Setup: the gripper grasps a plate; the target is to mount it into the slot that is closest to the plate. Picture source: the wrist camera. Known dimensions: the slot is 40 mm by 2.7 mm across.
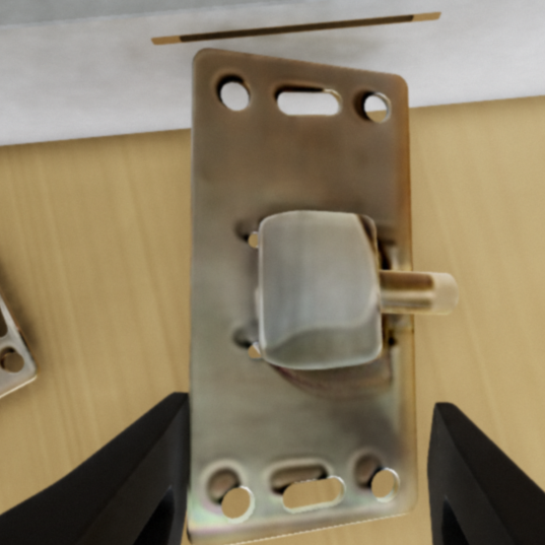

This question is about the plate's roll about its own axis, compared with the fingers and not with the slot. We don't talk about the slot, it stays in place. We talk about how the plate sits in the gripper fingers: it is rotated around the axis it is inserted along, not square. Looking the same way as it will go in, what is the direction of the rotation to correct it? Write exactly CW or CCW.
CCW

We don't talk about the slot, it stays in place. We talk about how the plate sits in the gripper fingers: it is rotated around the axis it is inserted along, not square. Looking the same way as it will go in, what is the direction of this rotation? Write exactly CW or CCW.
CW

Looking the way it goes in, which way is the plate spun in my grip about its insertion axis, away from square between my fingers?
Clockwise

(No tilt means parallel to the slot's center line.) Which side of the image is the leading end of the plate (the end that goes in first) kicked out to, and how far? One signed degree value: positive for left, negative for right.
-5°

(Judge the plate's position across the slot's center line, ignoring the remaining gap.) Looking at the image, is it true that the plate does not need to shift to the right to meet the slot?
Yes

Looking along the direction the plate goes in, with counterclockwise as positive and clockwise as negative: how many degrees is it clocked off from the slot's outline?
-22°

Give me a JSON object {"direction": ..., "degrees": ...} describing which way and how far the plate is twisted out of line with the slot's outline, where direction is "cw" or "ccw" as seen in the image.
{"direction": "cw", "degrees": 22}

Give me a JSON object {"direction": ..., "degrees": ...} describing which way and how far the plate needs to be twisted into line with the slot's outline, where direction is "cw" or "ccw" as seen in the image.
{"direction": "ccw", "degrees": 22}
